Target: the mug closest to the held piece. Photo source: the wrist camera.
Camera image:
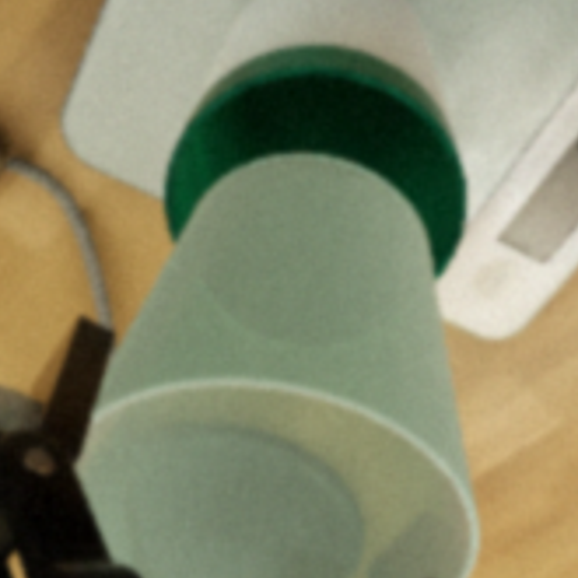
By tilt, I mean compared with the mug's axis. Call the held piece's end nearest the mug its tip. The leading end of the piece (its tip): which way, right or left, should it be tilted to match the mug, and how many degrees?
Left, 3°
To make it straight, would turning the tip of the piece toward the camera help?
No
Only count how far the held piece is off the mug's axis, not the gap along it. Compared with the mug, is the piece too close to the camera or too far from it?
Too far
